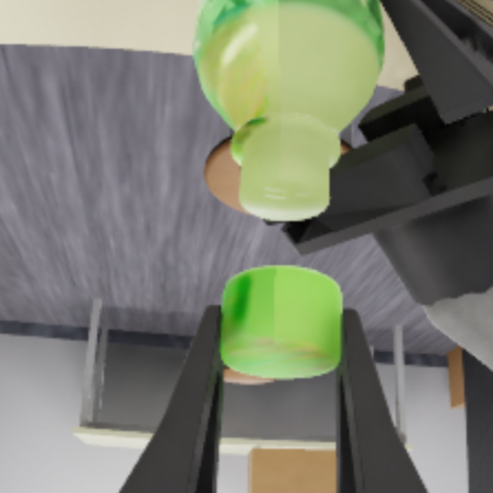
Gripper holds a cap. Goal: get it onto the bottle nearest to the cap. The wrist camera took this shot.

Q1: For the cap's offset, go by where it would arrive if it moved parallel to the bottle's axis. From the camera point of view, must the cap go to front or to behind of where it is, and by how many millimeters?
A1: To front, 3 mm
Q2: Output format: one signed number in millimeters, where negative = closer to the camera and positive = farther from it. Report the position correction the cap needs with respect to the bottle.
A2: -3
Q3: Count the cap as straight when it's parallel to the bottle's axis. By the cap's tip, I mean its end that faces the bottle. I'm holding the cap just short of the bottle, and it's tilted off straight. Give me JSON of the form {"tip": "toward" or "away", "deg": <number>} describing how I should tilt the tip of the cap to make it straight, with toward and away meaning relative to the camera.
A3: {"tip": "toward", "deg": 4}
